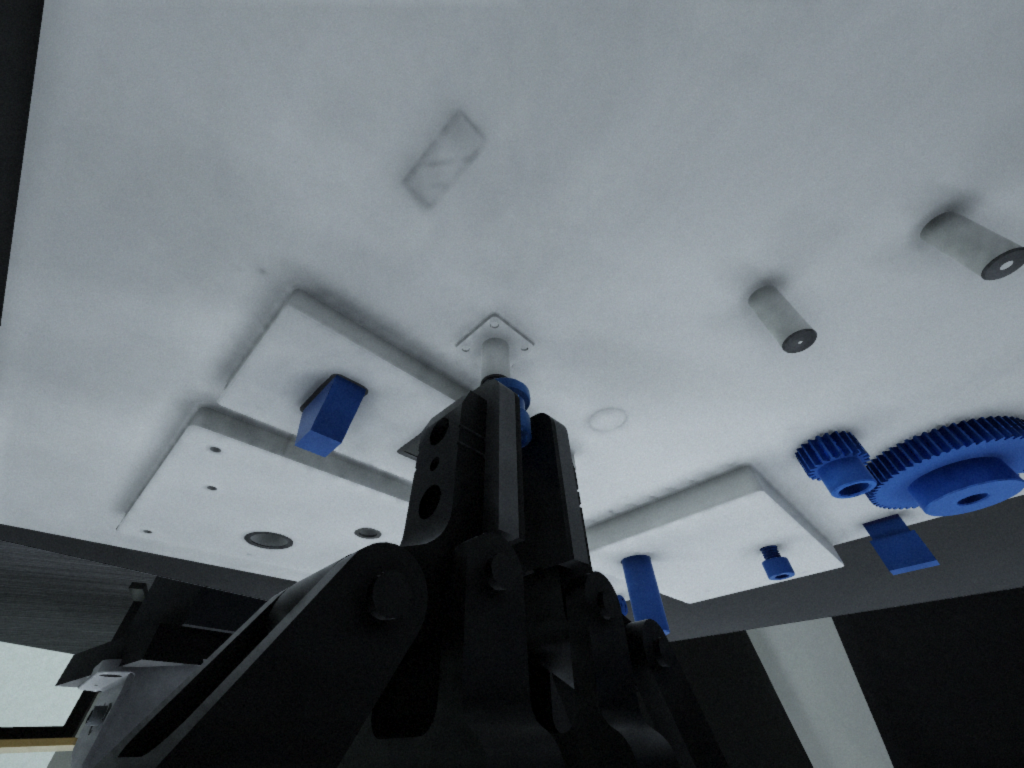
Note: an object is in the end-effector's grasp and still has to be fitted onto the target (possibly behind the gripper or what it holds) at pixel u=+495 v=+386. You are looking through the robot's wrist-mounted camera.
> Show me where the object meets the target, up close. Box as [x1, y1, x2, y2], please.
[440, 330, 540, 430]
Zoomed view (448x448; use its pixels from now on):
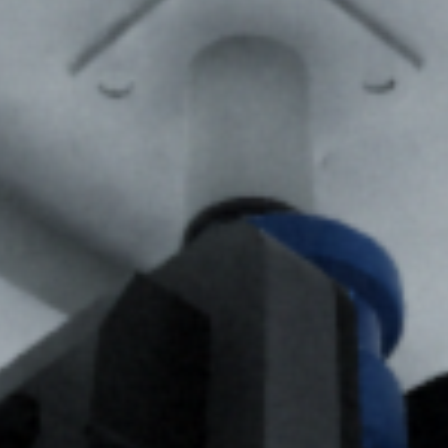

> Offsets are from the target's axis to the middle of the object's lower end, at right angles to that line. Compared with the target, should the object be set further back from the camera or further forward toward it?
Further forward

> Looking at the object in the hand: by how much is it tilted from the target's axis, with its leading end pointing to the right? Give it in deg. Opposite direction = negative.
0.5
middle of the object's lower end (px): [285, 288]
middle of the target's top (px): [250, 251]
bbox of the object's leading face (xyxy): [168, 207, 401, 361]
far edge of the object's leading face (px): [287, 362]
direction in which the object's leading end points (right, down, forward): [-0.03, -0.73, 0.68]

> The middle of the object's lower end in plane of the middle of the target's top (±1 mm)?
yes
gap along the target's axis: 0 mm
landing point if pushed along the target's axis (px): [285, 283]
